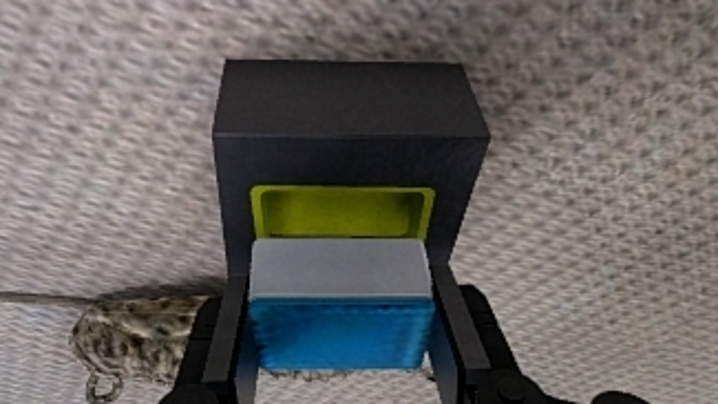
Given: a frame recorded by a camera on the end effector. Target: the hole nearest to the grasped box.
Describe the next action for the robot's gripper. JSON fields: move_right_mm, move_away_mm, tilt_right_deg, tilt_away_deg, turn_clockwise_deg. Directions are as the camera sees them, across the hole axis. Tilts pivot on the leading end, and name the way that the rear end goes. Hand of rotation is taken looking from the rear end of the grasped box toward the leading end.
{"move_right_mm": 1.9, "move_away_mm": 2.9, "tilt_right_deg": 0, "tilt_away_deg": 0, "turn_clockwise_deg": 0}
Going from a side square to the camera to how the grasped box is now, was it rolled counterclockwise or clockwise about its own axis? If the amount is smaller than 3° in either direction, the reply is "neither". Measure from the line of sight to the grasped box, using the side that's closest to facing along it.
Clockwise
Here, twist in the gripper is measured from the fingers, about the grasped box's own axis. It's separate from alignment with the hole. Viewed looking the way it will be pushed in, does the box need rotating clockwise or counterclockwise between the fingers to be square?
counterclockwise
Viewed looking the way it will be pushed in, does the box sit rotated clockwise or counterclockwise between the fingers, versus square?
clockwise
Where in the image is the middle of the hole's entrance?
x=341, y=230
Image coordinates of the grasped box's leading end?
x=337, y=272
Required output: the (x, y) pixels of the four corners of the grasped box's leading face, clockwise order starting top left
x=253, y=235, x=427, y=235, x=409, y=303, x=258, y=303
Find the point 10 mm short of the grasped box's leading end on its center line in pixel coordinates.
x=339, y=304
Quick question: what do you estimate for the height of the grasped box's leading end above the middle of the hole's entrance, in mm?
16.4
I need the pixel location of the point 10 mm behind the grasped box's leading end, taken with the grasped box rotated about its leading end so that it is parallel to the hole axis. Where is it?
x=339, y=304
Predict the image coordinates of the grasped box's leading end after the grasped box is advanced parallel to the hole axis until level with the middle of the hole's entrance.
x=334, y=225
